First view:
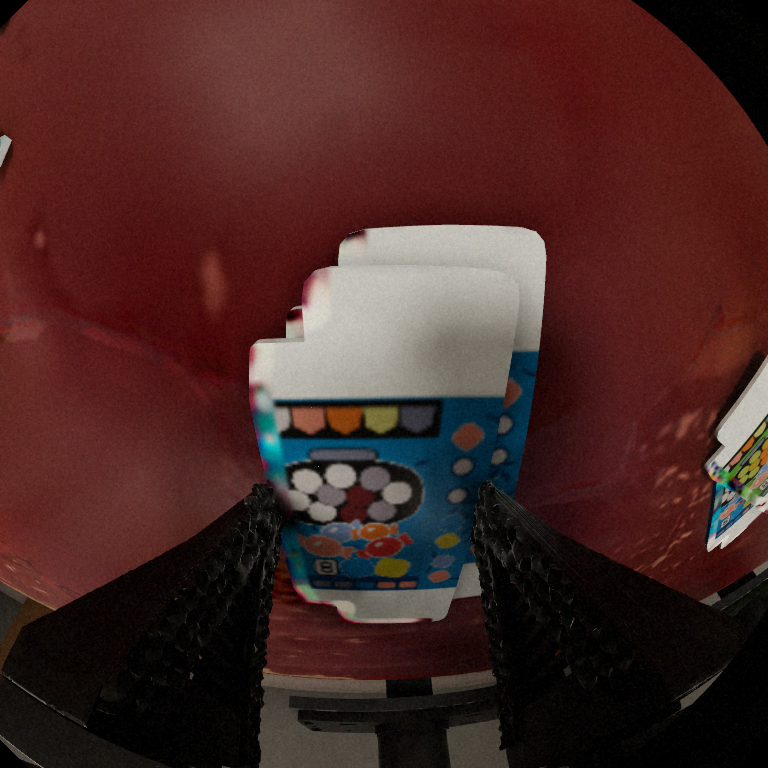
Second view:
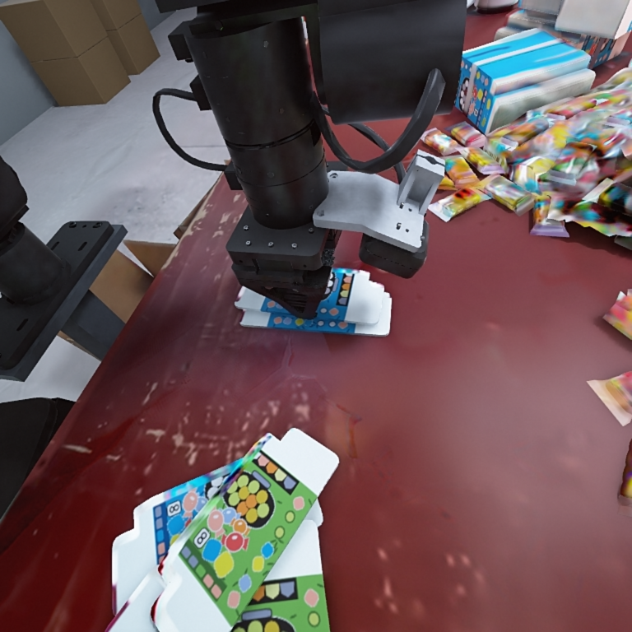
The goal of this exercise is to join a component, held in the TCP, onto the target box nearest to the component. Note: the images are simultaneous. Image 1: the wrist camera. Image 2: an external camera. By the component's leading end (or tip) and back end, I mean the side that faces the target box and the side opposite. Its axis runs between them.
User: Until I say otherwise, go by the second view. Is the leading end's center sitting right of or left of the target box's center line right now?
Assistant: left
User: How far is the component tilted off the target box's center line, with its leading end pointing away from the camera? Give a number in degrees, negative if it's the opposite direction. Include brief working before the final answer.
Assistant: If it were straight, the component would be seen about 41° from end-on
It's seen about 41° from end-on
Its back end leans 41 - 41 = 0°
=> 0
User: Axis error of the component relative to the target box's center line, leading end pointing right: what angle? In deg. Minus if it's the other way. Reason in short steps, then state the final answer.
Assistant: Leading end at (310, 291)
10 mm back along its center line: (308, 284)
If it were straight, that would be at (308, 284)
The difference has a component of 0.0 px right
At about 1.09 px/mm, that's 0.0 / 1.09 = 0.0 mm
Its back end leans asin(0.0 / 10) = 0° that way
=> 0
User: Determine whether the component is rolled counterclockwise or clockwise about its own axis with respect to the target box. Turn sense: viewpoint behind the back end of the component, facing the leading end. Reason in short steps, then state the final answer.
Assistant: Across its leading end, its midline runs from (244, 284) to (383, 298)
Matched to the target box, that would run from (243, 288) to (383, 294)
So it's rolled about 4° clockwise
=> clockwise
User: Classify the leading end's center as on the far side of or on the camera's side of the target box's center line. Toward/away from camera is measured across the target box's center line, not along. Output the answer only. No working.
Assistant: far side
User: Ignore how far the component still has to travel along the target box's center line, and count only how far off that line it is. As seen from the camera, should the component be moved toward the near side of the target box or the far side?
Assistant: near
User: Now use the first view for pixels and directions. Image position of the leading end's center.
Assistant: (375, 511)
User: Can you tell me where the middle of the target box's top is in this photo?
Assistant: (417, 488)
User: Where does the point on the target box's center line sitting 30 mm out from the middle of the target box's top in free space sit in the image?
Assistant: (430, 576)
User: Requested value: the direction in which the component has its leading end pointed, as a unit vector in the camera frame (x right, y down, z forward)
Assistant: [-0.02, -0.44, 0.90]
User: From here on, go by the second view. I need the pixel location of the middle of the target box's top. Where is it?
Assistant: (315, 302)
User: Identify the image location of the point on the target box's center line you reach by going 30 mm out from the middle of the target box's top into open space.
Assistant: (310, 281)
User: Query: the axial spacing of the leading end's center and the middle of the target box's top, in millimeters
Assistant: 1.0
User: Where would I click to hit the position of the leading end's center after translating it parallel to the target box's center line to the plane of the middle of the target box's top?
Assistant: (310, 291)
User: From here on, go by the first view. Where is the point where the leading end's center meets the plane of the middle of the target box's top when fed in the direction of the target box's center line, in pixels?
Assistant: (375, 509)
